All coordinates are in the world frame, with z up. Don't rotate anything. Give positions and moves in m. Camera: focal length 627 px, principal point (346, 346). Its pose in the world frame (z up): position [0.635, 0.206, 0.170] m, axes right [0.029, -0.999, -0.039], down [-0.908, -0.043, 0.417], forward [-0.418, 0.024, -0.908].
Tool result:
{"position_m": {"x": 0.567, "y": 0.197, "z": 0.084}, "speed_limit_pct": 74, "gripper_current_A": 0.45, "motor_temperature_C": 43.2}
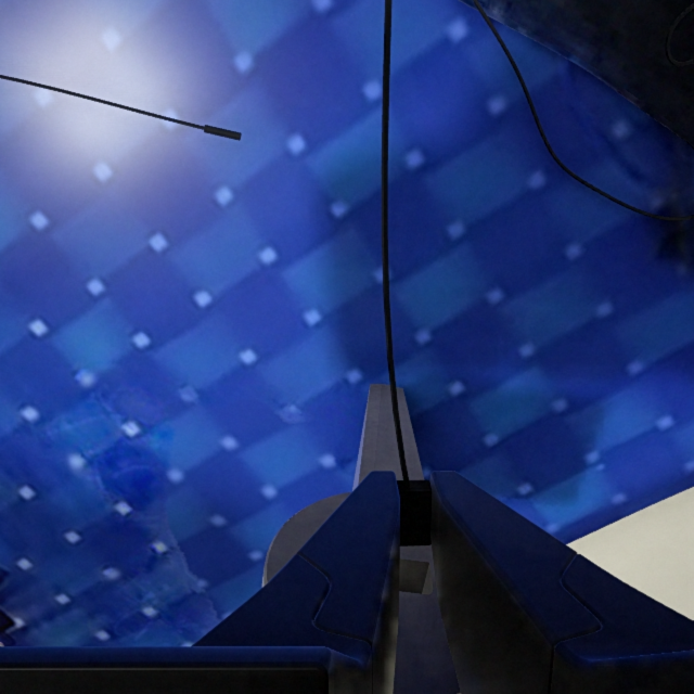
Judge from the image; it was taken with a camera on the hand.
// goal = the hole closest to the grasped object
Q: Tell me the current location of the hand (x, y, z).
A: {"x": 0.567, "y": 0.197, "z": 0.084}

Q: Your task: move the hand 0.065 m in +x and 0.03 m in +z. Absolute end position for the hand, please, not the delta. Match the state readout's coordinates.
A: {"x": 0.632, "y": 0.197, "z": 0.114}

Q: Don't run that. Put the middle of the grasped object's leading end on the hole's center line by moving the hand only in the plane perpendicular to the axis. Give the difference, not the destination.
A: {"x": 0.000, "y": -0.001, "z": -0.009}

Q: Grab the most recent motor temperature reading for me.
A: 43.2 C
